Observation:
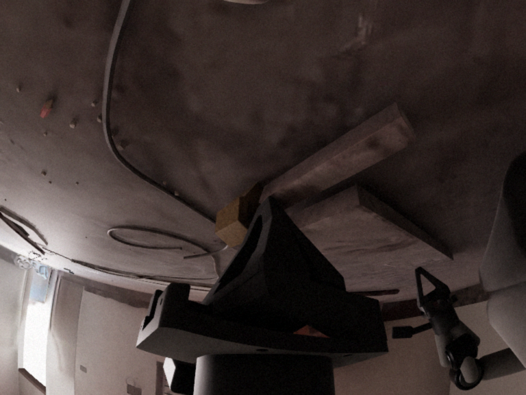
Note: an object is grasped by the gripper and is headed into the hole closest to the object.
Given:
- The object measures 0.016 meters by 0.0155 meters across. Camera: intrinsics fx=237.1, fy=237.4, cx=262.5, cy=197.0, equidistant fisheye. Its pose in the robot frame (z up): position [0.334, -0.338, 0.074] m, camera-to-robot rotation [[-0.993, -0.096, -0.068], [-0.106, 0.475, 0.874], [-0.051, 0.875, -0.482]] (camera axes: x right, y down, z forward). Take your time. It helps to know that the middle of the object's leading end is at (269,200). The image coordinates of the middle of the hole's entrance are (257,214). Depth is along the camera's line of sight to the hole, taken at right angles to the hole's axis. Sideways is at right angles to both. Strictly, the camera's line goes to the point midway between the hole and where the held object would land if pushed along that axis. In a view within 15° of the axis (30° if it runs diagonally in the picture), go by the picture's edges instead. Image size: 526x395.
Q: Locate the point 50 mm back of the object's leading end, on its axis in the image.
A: (322,169)
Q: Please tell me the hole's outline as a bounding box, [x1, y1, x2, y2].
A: [246, 201, 266, 226]
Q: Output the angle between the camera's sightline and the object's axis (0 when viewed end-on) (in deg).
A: 46°
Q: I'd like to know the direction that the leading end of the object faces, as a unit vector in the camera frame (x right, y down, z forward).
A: [-0.60, 0.36, 0.71]
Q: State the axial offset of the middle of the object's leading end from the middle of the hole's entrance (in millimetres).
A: 13 mm
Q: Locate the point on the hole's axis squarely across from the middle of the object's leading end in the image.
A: (267,208)
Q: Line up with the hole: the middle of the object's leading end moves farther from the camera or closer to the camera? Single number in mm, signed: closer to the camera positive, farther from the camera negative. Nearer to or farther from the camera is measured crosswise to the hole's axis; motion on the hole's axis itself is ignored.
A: 6
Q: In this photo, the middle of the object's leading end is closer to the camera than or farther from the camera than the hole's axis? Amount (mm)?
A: Farther, 6 mm
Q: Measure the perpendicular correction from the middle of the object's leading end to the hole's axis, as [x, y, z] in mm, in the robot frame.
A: [1.3, -0.7, 7.0]
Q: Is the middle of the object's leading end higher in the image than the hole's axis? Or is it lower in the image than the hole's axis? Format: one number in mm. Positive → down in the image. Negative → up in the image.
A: -4
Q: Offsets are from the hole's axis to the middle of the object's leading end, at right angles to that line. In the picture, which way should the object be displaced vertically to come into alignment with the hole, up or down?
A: Down
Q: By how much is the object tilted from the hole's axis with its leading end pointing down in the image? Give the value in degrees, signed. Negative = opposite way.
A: 0
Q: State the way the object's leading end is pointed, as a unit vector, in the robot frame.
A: [0.51, 0.86, 0.00]
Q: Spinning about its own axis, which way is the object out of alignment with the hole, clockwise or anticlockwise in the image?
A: It's out clockwise.
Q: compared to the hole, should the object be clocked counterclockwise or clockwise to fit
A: counterclockwise
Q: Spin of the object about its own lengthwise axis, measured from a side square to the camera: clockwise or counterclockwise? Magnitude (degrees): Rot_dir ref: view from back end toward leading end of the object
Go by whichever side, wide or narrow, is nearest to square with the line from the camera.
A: Counterclockwise, 32°
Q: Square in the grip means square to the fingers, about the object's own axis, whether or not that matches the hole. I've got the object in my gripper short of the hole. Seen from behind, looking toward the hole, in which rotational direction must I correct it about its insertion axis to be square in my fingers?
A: Counter-clockwise
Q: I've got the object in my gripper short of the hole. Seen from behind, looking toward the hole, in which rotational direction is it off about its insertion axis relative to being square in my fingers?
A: Clockwise
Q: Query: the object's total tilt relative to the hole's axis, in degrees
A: 0°
